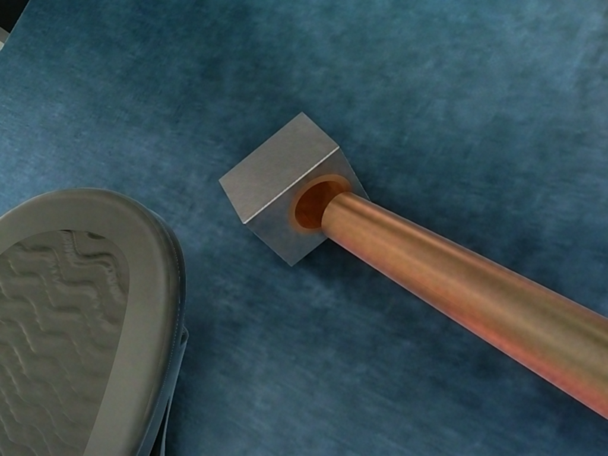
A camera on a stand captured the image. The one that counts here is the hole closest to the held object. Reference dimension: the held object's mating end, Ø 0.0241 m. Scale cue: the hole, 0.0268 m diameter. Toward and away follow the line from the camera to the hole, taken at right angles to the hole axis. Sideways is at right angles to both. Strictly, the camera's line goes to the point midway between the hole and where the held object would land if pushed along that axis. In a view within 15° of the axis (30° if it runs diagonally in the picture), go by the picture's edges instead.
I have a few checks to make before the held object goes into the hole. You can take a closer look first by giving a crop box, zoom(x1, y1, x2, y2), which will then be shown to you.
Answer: zoom(250, 110, 560, 420)
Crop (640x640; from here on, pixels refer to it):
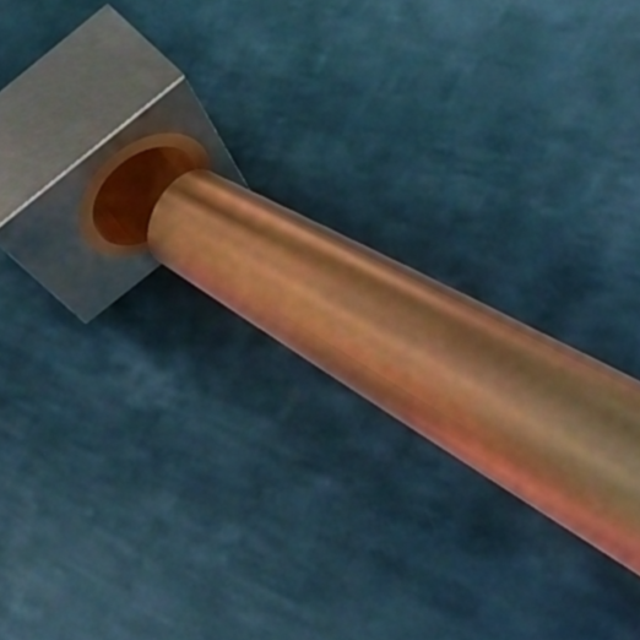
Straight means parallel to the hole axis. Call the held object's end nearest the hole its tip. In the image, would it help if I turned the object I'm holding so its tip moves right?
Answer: Yes
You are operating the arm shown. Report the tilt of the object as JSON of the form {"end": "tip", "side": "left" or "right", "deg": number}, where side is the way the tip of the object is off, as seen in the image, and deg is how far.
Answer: {"end": "tip", "side": "left", "deg": 16}
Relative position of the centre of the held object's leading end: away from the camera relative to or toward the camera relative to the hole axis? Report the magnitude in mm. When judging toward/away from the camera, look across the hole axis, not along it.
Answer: away, 7.2 mm
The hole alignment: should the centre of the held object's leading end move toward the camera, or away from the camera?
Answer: toward
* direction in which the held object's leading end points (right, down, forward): [-0.64, -0.42, 0.64]
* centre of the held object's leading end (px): (183, 216)
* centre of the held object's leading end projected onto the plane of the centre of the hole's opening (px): (172, 203)
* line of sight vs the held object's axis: 54 deg
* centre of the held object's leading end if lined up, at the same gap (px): (157, 210)
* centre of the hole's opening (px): (146, 198)
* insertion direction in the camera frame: [-0.44, -0.61, 0.66]
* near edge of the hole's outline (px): (118, 165)
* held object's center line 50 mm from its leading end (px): (372, 323)
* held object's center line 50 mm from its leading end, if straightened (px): (320, 374)
